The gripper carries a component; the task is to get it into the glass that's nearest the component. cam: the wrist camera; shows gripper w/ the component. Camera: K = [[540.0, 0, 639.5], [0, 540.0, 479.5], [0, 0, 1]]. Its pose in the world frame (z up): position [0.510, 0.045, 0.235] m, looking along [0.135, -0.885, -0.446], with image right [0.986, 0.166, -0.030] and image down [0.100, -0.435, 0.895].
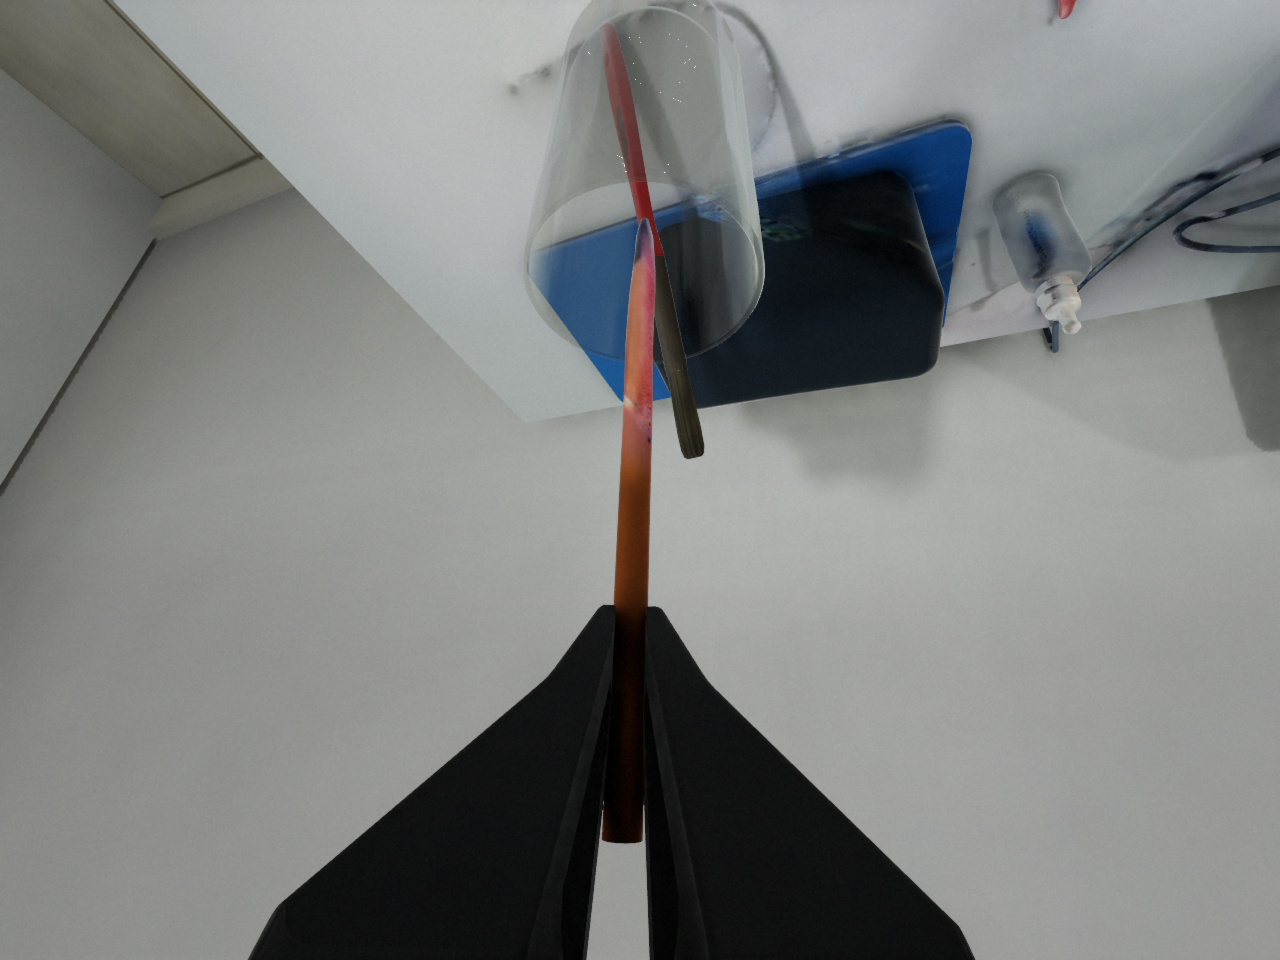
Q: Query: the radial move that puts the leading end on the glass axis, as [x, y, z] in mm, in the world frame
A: [4.1, -27.4, 0.0]
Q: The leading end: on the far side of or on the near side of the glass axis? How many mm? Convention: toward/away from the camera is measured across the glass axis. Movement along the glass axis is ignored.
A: near side, 28 mm
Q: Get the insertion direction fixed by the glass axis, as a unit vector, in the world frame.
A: [0.00, 0.00, -1.00]
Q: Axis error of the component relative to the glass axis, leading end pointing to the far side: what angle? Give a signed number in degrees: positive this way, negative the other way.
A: -2
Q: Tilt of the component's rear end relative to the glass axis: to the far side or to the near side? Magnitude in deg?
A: far side, 2°
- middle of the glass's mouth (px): (642, 288)
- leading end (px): (644, 219)
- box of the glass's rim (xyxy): [529, 183, 755, 361]
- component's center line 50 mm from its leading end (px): (639, 353)
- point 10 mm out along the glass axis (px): (642, 310)
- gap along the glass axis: 0 mm
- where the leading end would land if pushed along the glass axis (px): (644, 218)
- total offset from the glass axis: 28 mm
